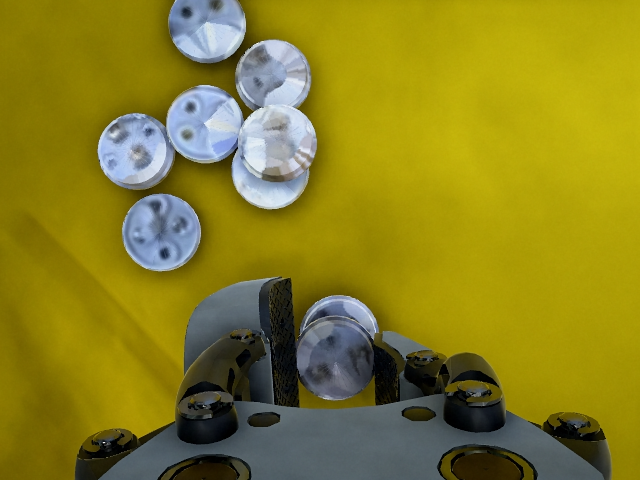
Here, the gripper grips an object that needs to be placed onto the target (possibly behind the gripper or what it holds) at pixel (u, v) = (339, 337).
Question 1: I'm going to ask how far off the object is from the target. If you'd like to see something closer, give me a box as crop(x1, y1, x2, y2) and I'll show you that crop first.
crop(240, 230, 450, 440)
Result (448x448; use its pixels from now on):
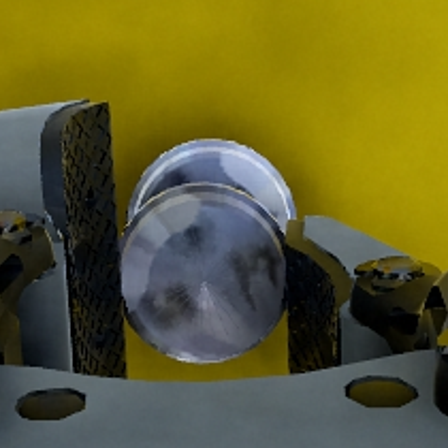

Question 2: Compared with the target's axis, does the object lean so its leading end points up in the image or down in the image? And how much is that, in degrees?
4° up

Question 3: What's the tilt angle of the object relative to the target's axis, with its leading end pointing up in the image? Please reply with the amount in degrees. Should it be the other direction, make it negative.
4

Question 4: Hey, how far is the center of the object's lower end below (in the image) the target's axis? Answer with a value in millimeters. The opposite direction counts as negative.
5.4

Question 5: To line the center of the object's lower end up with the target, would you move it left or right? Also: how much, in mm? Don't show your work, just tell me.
1.5 mm right

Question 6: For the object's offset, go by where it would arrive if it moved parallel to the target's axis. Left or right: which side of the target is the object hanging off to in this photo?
left
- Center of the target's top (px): (212, 228)
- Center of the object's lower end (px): (202, 269)
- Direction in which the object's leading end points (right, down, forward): [0.01, -0.04, 1.00]
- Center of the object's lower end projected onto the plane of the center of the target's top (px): (202, 265)
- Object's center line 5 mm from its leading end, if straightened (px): (203, 275)
